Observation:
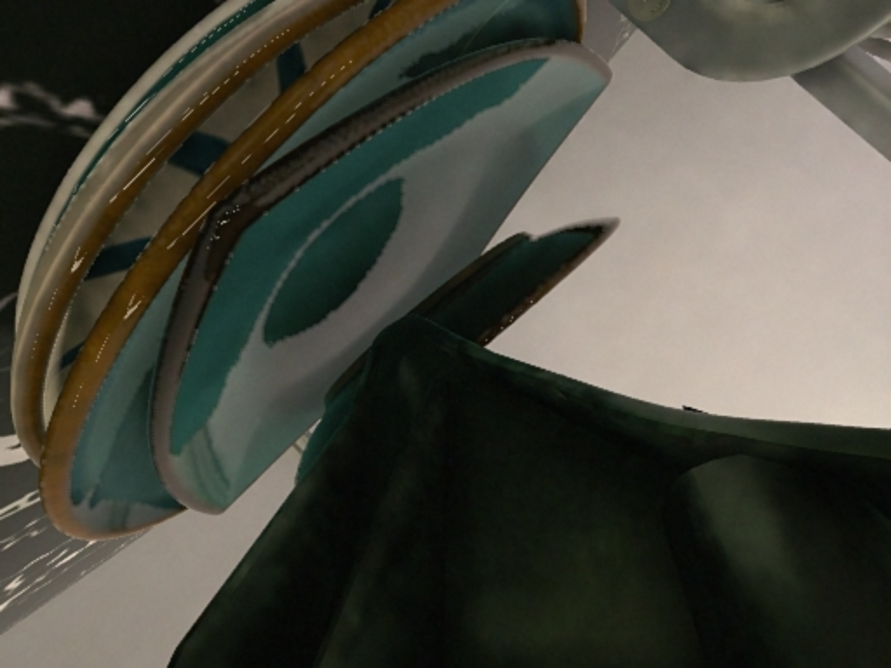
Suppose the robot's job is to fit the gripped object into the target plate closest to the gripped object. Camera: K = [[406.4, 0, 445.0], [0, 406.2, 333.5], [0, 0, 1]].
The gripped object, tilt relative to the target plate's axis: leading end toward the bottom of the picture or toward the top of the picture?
up
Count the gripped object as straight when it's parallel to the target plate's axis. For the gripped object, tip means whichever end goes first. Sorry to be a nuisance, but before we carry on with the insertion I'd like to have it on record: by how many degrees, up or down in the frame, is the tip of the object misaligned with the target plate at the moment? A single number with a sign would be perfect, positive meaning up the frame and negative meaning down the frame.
+5°
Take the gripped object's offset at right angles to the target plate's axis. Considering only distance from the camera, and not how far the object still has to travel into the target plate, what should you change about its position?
Move it closer to the camera
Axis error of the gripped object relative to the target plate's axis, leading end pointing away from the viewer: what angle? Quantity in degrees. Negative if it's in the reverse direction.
-1
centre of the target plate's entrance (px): (413, 273)
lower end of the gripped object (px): (427, 318)
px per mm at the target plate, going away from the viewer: 0.6
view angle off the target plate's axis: 77°
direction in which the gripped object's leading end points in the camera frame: [-0.64, -0.77, 0.04]
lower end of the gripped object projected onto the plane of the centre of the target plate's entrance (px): (403, 293)
